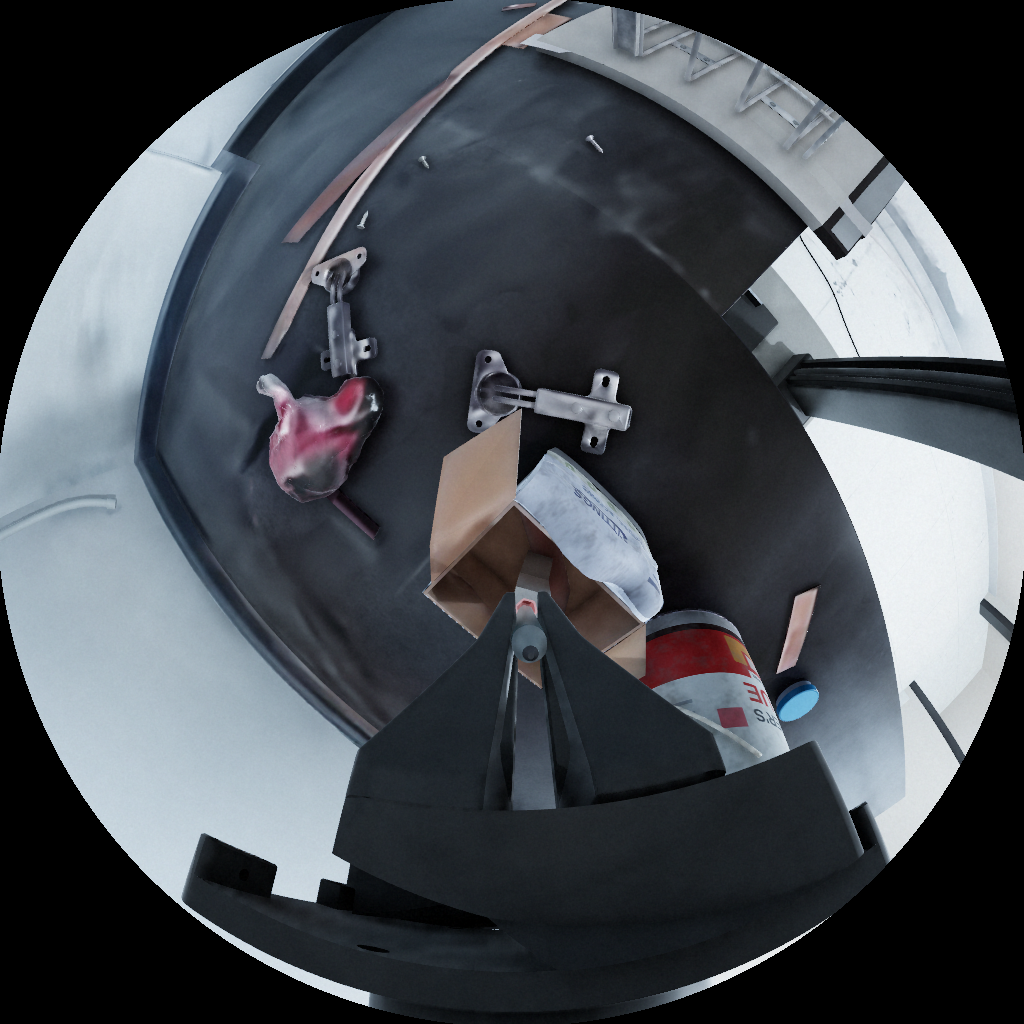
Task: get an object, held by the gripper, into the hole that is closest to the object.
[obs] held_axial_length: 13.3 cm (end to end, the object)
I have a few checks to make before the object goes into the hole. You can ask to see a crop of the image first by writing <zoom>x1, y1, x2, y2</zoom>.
<zoom>470, 570, 570, 670</zoom>
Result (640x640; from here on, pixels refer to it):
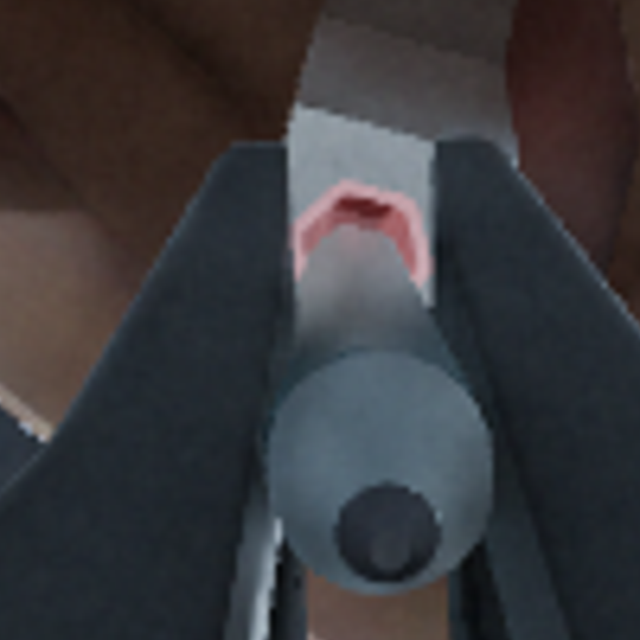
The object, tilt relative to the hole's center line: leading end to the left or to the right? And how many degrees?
Left, 1°
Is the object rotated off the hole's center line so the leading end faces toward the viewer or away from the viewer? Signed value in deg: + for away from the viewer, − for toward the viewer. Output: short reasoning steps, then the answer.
If it were straight, the object would be seen about 16° from end-on
It's seen about 4° from end-on
Its tail end leans 16 - 4 = 12° toward the viewer, so its leading end points away from the viewer
Answer: 12
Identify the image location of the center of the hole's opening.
[359, 251]
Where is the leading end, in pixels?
[354, 272]
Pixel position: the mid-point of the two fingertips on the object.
[361, 232]
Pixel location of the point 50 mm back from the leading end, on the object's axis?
[360, 319]
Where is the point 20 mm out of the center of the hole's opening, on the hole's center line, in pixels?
[352, 315]
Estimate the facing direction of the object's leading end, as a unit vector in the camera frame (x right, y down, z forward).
[0.03, 0.22, 0.98]
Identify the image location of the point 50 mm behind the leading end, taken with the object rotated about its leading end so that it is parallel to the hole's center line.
[330, 482]
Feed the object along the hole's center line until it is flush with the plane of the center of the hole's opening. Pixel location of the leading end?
[359, 227]
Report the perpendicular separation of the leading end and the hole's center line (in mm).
2.4 mm
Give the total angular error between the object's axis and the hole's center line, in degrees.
13°
